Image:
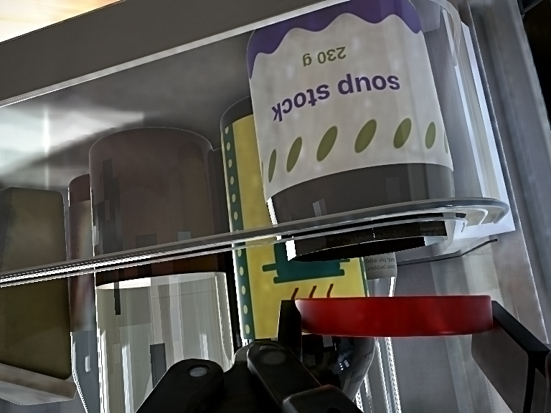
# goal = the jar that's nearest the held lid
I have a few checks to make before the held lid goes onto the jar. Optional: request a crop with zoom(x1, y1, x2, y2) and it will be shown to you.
zoom(211, 73, 551, 413)
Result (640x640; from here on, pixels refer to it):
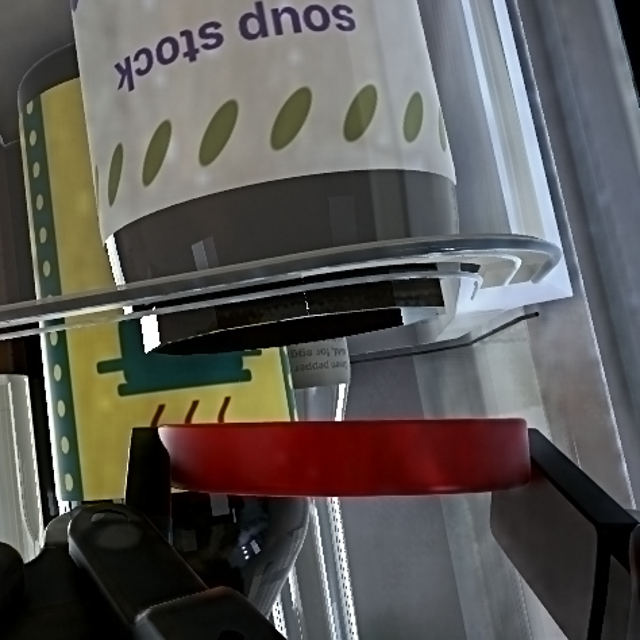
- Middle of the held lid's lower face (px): [333, 421]
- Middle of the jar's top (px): [294, 335]
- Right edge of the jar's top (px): [450, 314]
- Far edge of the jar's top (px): [297, 346]
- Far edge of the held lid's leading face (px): [330, 421]
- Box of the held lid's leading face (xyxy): [157, 417, 525, 424]
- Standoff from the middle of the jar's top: 16.8 mm
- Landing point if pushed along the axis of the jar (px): [318, 329]
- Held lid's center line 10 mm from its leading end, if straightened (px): [342, 477]
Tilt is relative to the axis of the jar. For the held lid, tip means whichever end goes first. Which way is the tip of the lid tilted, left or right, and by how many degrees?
Right, 5 degrees
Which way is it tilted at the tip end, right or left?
right
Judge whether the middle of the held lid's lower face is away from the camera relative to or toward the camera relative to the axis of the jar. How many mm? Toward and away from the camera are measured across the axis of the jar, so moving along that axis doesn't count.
Can't tell exactly from this view: somewhere between 15.0 mm toward and 3.0 mm toward. A closer look or another angle would help.
